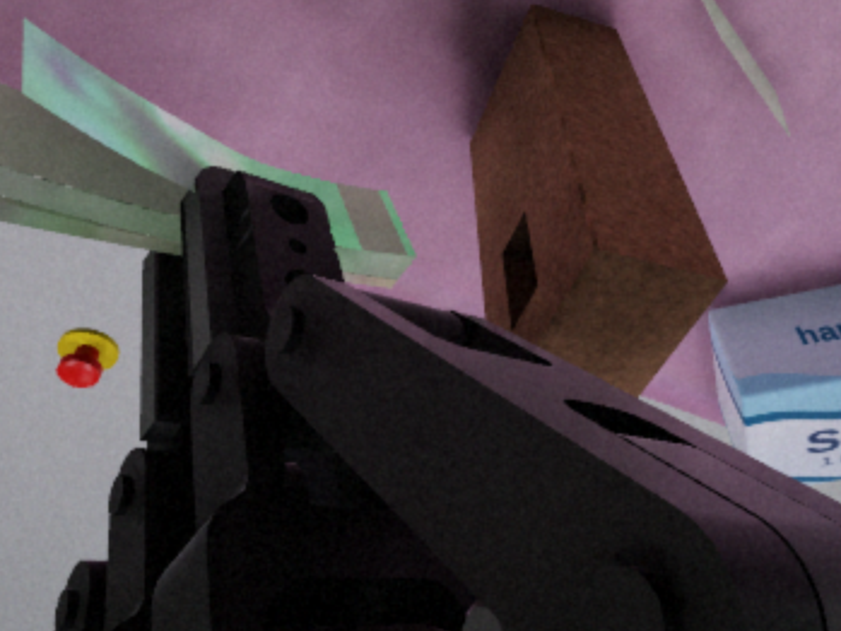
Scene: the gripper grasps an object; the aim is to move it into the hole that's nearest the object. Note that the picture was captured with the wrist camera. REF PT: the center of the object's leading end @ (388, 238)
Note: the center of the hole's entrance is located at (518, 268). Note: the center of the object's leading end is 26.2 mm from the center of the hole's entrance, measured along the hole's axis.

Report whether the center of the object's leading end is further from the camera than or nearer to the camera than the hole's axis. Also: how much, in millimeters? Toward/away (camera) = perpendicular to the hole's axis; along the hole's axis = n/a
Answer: further, 7.4 mm

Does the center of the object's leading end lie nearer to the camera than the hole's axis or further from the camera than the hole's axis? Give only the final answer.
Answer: further

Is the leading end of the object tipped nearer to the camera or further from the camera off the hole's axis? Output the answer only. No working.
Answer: further

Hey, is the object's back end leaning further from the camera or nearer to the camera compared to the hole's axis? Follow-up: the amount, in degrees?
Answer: nearer, 27 deg

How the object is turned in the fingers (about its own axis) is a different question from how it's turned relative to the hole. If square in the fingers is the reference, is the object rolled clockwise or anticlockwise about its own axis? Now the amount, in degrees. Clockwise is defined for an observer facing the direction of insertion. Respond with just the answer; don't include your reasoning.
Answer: anticlockwise, 1 deg
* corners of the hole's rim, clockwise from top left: (525, 210), (538, 286), (511, 331), (502, 254)
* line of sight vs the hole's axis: 71 deg
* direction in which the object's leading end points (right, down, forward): [0.75, 0.25, 0.61]
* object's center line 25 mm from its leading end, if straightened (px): (268, 209)
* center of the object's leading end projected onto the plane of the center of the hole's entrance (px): (507, 266)
